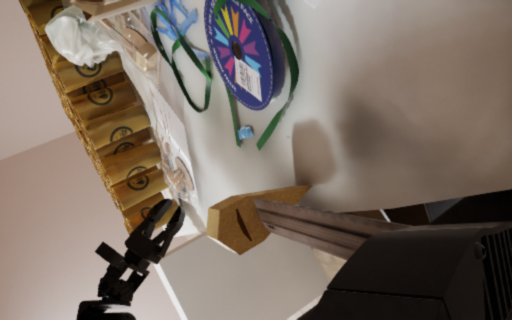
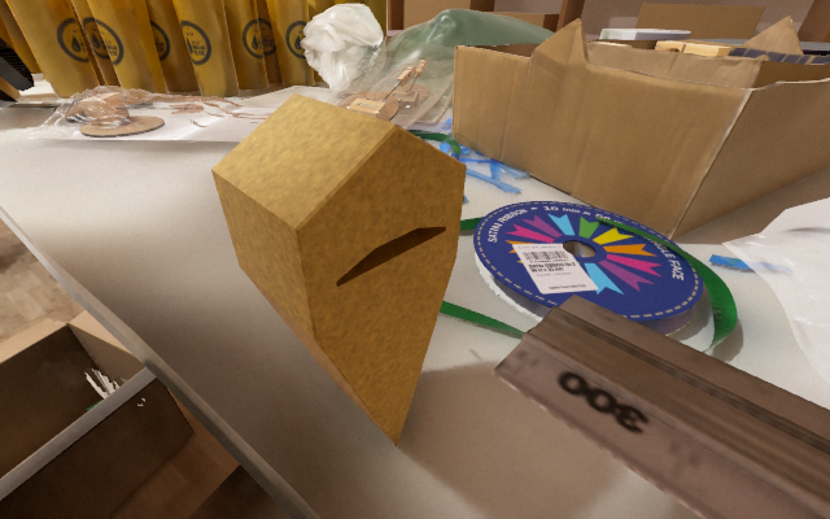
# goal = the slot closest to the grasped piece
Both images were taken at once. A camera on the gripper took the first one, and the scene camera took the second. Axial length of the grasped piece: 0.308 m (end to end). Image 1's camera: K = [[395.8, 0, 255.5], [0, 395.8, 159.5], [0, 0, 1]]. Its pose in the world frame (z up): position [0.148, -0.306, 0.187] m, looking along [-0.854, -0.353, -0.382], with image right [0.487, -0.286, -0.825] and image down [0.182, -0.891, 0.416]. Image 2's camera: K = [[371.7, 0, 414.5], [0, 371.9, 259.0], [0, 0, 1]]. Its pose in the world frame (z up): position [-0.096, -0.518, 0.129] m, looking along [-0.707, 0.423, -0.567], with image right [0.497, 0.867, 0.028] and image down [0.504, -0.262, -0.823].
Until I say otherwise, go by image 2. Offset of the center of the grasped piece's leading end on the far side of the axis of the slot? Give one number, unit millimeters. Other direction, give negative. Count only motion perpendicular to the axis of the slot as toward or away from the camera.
12
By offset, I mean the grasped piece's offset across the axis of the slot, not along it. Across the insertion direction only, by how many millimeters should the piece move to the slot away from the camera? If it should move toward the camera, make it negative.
-12 mm
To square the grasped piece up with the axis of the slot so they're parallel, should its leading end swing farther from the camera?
No
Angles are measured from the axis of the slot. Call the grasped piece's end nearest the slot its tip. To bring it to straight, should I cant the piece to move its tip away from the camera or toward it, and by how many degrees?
Tip toward the camera, 3°
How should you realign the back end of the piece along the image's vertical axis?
Tilt it down
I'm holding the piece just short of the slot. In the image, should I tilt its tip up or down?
Up
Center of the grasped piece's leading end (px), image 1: (259, 214)
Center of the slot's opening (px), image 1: (242, 225)
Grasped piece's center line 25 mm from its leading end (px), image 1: (270, 218)
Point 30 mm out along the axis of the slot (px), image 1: (255, 229)
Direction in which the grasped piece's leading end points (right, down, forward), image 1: [-0.36, 0.03, 0.93]
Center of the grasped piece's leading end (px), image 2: (538, 325)
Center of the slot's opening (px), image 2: (397, 246)
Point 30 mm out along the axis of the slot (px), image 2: (512, 313)
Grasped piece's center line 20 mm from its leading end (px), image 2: (644, 382)
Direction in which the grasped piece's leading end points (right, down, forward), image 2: [-0.70, -0.38, 0.61]
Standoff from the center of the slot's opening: 32 mm
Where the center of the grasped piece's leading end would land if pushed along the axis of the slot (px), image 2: (425, 259)
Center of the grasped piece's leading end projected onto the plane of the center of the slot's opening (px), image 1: (245, 212)
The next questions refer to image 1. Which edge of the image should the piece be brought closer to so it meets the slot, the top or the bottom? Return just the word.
bottom
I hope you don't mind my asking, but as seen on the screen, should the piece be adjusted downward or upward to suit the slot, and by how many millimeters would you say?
Downward, 13 mm
